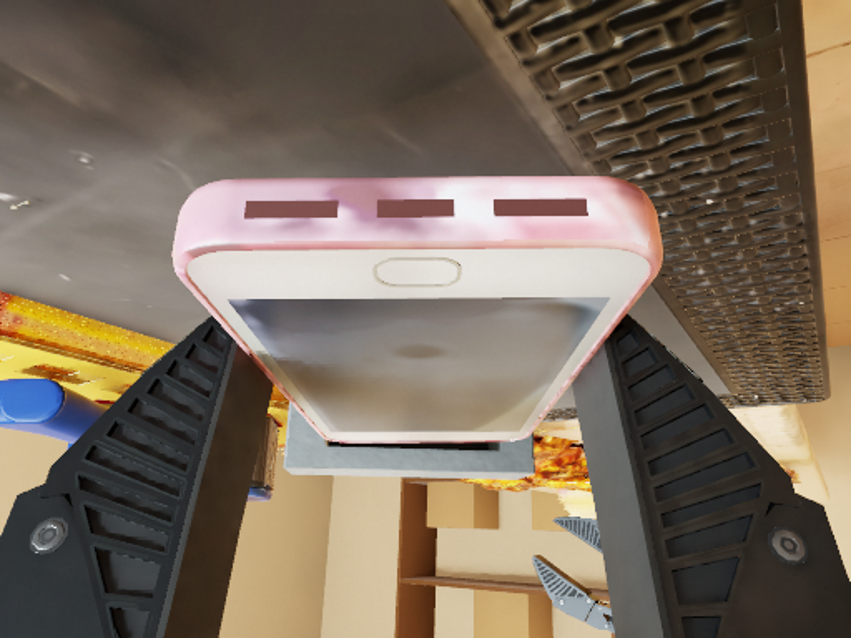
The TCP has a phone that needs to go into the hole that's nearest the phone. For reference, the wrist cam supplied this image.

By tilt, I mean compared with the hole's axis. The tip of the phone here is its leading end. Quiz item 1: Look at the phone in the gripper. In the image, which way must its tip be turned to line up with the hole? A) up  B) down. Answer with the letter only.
A
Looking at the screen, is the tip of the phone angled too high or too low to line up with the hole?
Too low
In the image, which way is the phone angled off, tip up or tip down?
Tip down
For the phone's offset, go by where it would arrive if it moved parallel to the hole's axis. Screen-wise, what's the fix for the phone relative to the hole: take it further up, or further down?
Take it further up on the screen.
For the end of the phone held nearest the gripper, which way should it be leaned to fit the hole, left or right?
right
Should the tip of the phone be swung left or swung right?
It should be swung left.
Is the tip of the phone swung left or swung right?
It's swung right.
